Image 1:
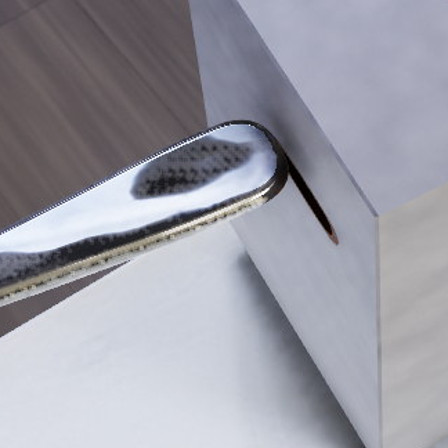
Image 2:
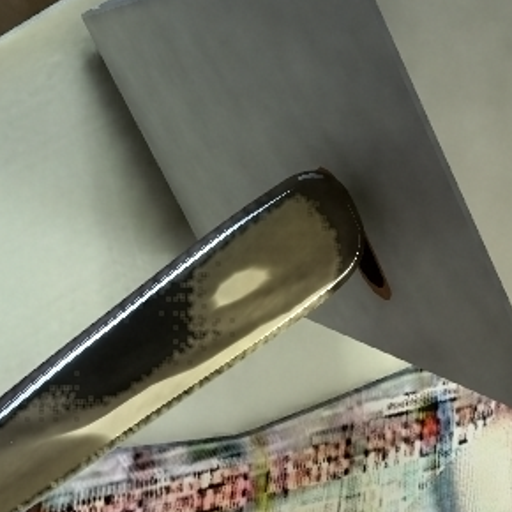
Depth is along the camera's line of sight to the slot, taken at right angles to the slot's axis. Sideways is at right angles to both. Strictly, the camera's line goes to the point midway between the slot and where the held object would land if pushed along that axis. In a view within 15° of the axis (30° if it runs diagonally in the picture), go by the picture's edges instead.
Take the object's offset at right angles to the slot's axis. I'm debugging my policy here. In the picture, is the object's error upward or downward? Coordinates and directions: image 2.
Upward

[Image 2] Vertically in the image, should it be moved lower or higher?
Lower

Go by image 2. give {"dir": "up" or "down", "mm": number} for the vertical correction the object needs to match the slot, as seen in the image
{"dir": "down", "mm": 3.7}

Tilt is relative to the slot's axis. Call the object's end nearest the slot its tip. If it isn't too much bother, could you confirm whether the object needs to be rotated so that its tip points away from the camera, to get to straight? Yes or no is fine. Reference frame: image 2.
No

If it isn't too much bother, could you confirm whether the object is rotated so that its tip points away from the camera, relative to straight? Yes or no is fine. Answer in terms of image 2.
Yes

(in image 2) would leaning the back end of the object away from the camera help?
yes

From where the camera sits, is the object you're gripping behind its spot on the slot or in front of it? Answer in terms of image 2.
In front

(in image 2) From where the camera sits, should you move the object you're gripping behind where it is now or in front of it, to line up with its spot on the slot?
Behind
